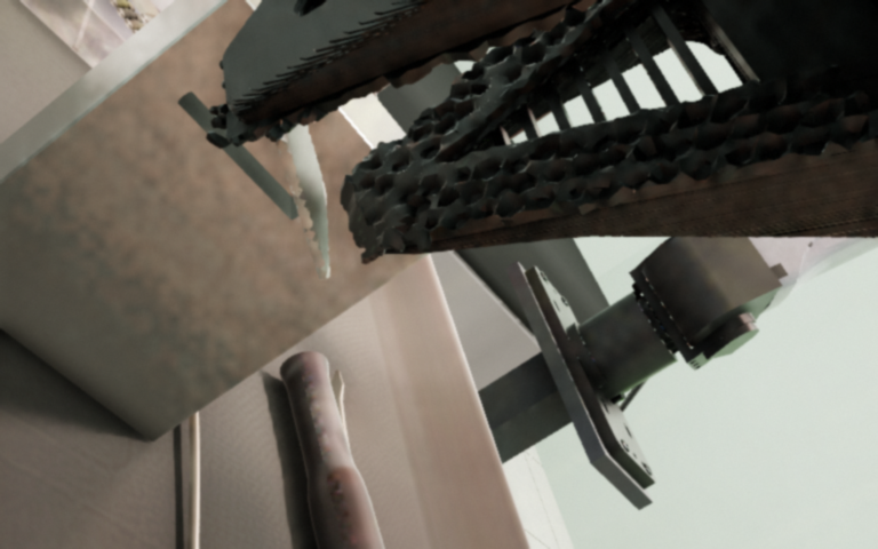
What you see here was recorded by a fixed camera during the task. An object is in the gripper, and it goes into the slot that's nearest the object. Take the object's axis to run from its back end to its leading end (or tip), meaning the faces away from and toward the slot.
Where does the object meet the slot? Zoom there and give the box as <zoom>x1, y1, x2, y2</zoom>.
<zoom>40, 0, 480, 440</zoom>
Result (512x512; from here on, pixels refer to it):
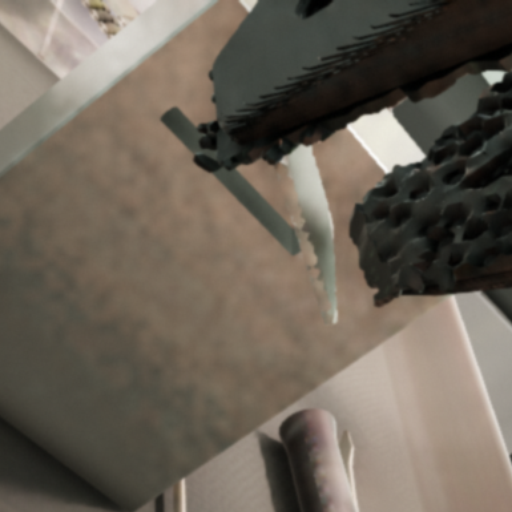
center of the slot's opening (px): (237, 184)
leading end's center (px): (304, 139)
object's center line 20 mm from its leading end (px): (306, 249)
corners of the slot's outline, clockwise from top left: (158, 117), (174, 104), (309, 245), (293, 257)
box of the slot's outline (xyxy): [158, 104, 309, 257]
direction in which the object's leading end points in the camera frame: [-0.11, -0.74, 0.66]
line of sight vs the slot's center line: 25°
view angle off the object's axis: 39°
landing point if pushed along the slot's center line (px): (303, 57)
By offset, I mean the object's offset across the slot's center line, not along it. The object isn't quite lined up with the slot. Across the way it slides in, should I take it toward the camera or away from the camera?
away
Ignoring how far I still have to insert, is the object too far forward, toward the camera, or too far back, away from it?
It's too far forward.
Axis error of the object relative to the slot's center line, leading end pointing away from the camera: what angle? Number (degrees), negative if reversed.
-16
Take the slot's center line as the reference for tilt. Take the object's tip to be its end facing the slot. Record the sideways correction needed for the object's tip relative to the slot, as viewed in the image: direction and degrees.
Right, 2°
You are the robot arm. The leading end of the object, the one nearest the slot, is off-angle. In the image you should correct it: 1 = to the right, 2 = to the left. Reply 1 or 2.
1
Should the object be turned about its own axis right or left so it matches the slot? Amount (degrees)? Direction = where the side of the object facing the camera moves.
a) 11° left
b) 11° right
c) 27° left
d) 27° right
c
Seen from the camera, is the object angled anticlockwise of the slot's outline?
No
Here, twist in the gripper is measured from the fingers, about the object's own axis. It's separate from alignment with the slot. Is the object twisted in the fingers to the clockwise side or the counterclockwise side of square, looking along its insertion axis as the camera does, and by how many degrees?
the clockwise side, 25 degrees
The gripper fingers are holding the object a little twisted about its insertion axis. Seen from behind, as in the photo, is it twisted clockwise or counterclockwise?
Clockwise
